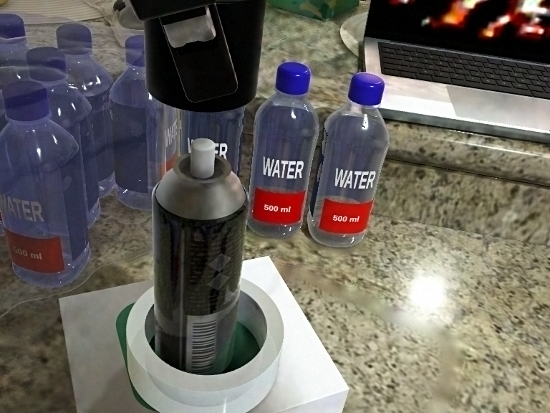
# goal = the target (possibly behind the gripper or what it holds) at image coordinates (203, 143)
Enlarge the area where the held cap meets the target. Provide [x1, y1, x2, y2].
[110, 30, 260, 180]
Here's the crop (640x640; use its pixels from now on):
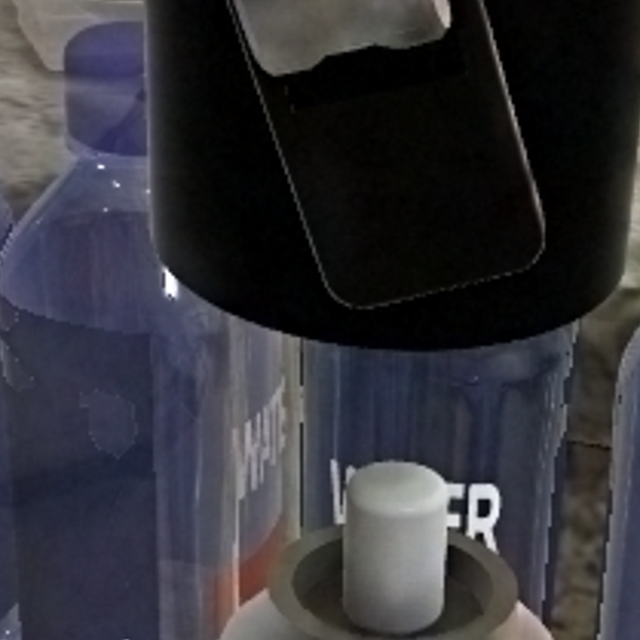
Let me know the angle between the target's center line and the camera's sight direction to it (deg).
60°
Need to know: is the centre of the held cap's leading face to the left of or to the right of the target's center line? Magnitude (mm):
Left, 2 mm
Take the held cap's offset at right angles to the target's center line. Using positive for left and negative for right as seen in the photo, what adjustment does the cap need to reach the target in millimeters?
-2 mm
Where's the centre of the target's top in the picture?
[397, 482]
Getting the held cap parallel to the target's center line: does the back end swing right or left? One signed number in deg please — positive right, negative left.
0
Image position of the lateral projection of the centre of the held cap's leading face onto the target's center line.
[407, 241]
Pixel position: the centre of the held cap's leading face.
[391, 237]
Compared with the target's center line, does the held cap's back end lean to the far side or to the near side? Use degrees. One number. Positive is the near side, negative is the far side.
2
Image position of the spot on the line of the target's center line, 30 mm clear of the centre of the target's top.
[407, 241]
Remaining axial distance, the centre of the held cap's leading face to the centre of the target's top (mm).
30 mm
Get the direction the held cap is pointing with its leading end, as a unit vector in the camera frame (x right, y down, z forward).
[-0.12, 0.78, 0.61]
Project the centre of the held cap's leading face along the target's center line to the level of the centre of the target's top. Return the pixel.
[382, 478]
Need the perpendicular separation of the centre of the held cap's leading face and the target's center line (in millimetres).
2 mm
